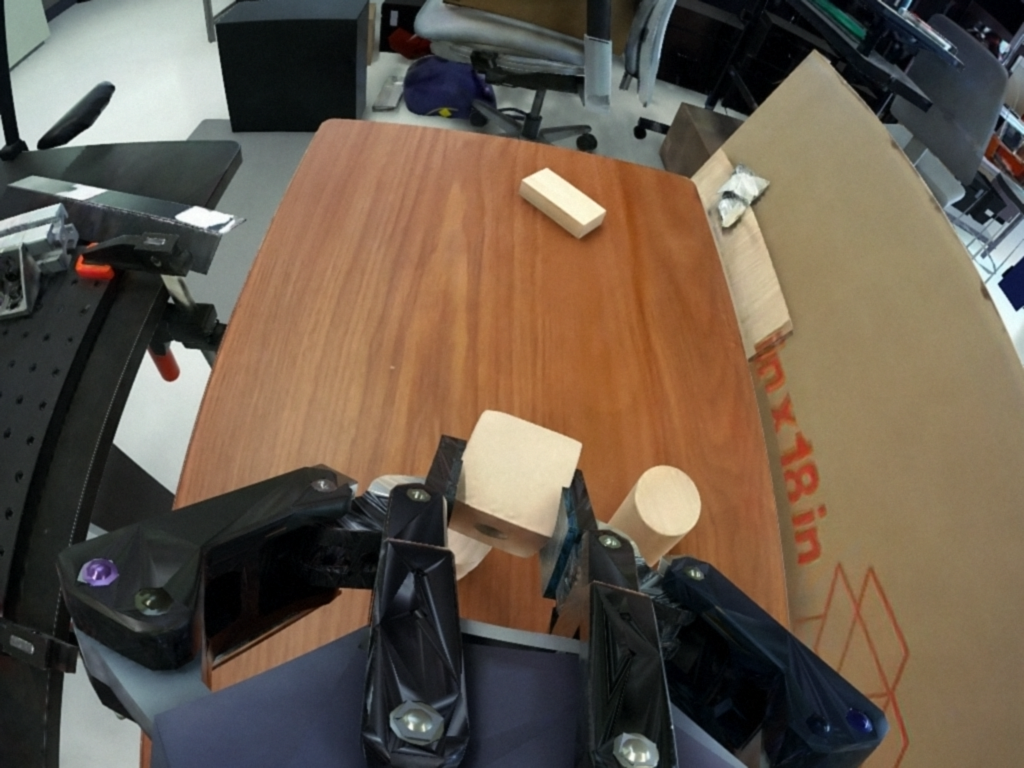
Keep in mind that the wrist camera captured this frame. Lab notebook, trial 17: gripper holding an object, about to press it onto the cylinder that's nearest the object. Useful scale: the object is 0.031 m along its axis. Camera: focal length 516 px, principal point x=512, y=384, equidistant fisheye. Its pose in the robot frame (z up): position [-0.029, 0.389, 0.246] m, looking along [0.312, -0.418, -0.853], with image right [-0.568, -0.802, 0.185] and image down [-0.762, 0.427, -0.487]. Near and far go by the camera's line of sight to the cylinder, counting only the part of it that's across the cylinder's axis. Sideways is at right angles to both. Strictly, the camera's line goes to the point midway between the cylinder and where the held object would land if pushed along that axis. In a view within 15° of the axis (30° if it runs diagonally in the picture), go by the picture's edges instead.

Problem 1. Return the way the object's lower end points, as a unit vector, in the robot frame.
[0.00, 0.01, -1.00]
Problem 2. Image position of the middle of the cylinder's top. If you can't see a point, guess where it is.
x=459, y=526
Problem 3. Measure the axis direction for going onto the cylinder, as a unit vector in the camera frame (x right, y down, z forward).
[-0.18, 0.49, 0.85]
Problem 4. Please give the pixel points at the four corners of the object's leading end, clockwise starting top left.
x=472, y=444, x=555, y=478, x=526, y=560, x=437, y=524
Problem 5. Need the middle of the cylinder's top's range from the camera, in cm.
19.3 cm
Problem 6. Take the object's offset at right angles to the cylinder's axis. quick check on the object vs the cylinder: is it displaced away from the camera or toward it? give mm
away from the camera, 4.0 mm
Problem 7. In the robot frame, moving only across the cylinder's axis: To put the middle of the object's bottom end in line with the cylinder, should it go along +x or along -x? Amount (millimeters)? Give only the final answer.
+x, 5.0 mm
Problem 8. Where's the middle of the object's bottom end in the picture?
x=498, y=501
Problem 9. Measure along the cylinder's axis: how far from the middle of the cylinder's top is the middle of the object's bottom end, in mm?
Unclear from nearly end-on: roughly 22 to 42 mm. A side view would settle it.
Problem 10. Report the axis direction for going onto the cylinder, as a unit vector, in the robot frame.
[0.00, 0.00, -1.00]
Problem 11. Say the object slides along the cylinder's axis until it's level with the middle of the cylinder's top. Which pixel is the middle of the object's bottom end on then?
x=483, y=526
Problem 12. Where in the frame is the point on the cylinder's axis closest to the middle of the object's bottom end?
x=469, y=500
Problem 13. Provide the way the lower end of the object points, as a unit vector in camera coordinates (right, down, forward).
[-0.20, 0.49, 0.85]
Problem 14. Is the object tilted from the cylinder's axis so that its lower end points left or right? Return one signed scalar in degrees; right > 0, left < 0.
0
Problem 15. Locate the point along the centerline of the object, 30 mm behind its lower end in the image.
x=518, y=468
